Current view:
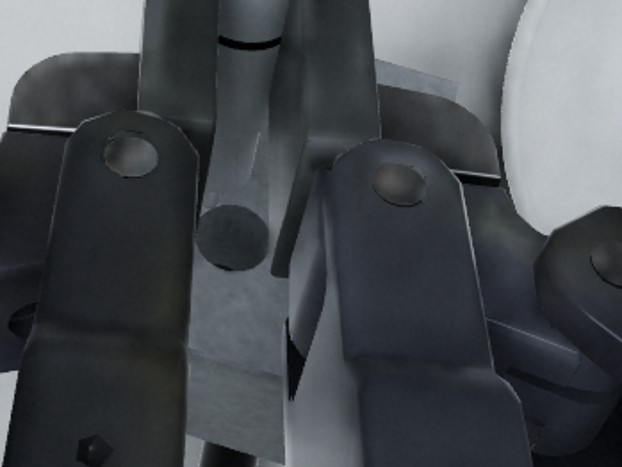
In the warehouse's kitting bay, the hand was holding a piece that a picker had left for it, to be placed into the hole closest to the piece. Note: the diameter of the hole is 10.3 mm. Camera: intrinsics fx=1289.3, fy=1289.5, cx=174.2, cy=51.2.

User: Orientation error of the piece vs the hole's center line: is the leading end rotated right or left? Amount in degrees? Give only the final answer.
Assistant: right, 4°
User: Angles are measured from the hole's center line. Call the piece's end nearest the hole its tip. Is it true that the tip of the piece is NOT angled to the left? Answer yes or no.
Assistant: yes
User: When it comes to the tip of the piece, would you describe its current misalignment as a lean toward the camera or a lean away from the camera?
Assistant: Toward
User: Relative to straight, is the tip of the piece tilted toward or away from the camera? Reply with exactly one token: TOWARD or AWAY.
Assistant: TOWARD
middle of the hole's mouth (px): (232, 237)
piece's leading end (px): (207, 205)
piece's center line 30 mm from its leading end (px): (237, 34)
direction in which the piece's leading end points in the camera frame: [-0.10, 0.74, 0.66]
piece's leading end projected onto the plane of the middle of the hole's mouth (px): (201, 228)
